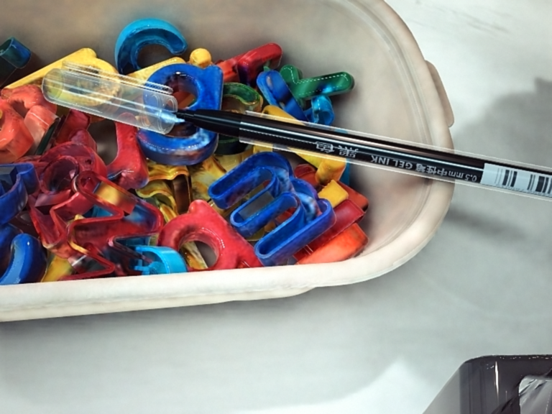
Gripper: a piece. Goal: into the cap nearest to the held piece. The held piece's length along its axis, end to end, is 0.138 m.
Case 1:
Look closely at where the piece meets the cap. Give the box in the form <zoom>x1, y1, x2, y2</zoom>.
<zoom>120, 30, 280, 190</zoom>
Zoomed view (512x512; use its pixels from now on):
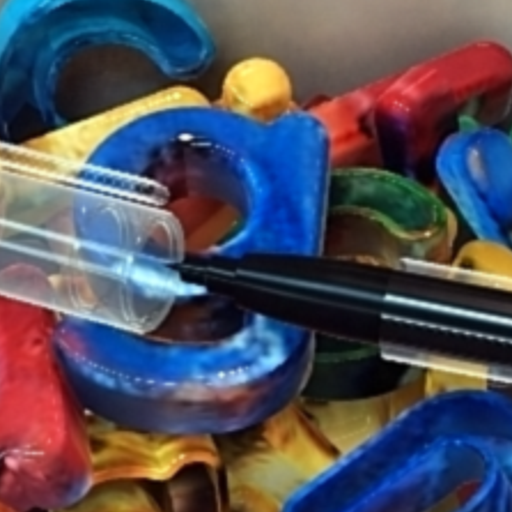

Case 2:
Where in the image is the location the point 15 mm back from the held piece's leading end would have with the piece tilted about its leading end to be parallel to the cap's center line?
(329,308)

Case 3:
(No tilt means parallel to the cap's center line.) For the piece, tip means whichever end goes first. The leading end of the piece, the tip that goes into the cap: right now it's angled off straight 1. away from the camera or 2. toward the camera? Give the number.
2

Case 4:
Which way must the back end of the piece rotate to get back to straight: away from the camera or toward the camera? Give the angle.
Toward the camera, 6.0°

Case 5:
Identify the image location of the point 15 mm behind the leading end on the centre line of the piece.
(337,297)

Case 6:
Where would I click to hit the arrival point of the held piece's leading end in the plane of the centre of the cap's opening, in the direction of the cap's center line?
(146,260)

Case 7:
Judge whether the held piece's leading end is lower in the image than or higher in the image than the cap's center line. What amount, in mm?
higher, 1 mm

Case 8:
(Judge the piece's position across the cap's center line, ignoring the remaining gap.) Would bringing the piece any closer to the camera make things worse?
Yes

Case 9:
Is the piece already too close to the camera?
Yes

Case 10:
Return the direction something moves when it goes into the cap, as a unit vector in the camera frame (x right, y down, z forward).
[-0.94, -0.27, 0.23]

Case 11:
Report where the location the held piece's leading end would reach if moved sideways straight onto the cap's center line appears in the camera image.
(171,277)

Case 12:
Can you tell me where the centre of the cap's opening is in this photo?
(156,273)

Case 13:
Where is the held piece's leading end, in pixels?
(161,264)

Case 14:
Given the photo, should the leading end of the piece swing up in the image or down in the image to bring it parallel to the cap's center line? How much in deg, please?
up, 3.7°

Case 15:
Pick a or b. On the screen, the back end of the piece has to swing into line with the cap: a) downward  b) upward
a

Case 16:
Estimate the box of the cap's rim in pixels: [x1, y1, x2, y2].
[132, 224, 179, 321]

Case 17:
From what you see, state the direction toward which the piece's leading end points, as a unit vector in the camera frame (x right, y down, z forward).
[-0.97, -0.20, 0.13]

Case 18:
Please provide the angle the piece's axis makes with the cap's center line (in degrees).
7.1°
